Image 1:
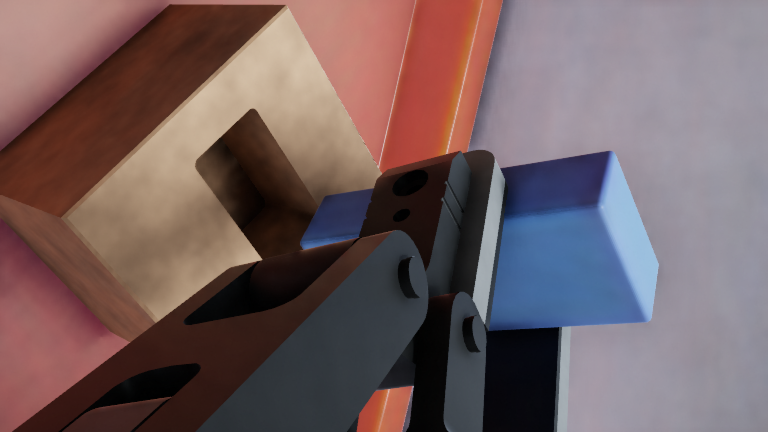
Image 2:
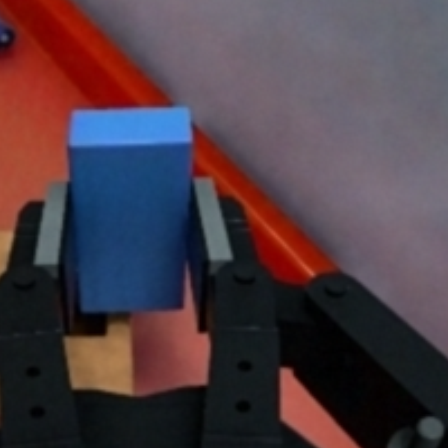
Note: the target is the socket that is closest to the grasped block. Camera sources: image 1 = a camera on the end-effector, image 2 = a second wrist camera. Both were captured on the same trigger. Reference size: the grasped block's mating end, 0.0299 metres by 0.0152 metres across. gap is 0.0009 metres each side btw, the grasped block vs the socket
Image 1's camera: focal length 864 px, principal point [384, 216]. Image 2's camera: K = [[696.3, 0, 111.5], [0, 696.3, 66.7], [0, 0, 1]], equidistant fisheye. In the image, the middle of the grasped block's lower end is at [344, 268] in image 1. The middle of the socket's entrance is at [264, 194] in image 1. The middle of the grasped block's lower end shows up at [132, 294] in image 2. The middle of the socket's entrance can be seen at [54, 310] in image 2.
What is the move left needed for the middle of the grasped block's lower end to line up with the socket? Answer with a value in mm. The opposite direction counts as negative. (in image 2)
23.2

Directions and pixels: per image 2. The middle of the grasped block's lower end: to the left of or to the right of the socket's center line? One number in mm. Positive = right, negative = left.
23.2

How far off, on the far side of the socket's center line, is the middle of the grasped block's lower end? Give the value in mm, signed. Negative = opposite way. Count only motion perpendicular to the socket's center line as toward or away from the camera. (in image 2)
2.6

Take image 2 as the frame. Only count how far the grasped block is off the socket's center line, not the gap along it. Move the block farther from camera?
No

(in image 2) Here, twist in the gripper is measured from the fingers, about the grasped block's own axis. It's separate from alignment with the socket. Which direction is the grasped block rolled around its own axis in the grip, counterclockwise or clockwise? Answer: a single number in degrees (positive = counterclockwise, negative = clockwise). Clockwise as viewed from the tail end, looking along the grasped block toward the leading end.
0

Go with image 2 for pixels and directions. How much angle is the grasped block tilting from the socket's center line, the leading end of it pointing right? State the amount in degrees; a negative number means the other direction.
3

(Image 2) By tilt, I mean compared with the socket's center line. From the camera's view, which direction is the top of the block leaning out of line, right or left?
Left

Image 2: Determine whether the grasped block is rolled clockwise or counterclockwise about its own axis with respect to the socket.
clockwise

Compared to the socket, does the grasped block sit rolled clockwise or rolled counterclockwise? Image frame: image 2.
clockwise

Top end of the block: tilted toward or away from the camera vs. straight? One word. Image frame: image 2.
away

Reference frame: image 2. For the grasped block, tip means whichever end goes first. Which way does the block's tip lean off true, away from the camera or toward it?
Toward
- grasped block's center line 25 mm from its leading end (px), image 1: [450, 254]
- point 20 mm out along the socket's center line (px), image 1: [331, 210]
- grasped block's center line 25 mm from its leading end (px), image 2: [130, 232]
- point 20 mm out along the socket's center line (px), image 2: [50, 286]
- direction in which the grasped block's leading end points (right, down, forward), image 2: [0.04, 0.87, 0.49]
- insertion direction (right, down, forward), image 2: [-0.02, 0.63, 0.78]
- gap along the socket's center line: 5.9 mm
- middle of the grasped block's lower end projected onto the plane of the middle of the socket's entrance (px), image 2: [131, 300]
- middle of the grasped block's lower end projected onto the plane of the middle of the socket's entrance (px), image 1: [325, 262]

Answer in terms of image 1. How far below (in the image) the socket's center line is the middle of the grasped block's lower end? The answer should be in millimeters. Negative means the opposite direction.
10.0

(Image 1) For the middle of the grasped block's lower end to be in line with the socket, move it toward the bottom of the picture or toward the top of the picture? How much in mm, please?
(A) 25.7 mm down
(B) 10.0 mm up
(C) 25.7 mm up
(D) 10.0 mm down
B

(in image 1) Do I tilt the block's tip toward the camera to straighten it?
No.

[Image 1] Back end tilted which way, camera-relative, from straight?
Away from the camera.

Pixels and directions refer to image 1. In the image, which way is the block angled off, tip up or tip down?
Tip down

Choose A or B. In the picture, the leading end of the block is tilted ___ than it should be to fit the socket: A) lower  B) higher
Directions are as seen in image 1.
A
